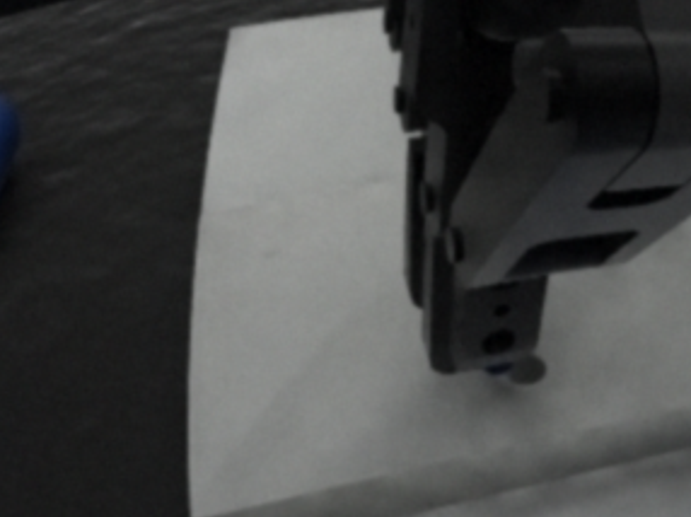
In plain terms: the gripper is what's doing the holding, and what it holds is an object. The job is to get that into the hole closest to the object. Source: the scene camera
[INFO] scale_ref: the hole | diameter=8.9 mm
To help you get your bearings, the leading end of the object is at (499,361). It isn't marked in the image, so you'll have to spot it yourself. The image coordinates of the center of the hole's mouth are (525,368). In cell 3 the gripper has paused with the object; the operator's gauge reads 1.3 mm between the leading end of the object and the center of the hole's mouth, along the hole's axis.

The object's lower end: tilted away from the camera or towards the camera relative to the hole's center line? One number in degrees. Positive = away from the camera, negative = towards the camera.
9
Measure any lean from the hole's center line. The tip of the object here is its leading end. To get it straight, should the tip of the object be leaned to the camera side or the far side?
Lean it 9° to the camera side.
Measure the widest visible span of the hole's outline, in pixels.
41 px
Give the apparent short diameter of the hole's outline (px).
29 px
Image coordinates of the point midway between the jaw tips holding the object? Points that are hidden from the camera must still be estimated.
(469,295)
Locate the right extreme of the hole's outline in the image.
(546,367)
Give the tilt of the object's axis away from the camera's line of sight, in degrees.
39°
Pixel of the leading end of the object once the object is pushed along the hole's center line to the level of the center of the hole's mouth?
(499,366)
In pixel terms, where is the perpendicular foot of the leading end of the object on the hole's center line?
(525,364)
